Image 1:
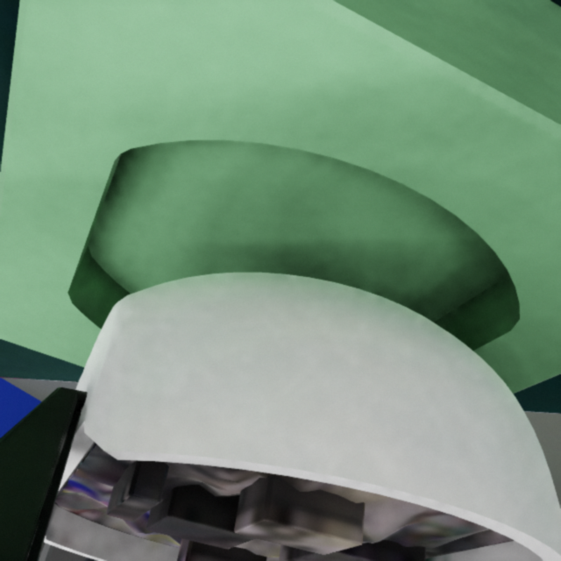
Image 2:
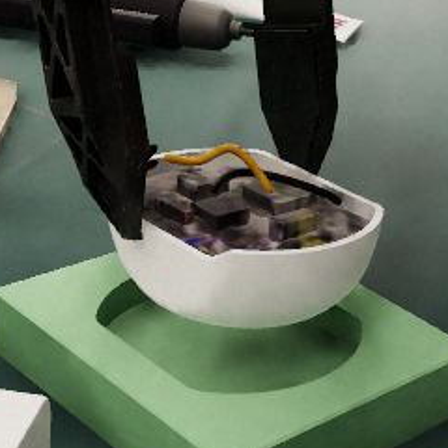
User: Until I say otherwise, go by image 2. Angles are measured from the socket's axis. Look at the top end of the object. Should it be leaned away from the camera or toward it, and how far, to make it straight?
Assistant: Toward the camera, 2.7 degrees
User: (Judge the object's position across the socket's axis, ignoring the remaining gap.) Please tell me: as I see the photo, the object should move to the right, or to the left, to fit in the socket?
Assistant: To the left
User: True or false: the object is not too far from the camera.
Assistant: False
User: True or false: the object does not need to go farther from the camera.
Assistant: True
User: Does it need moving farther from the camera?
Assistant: No.
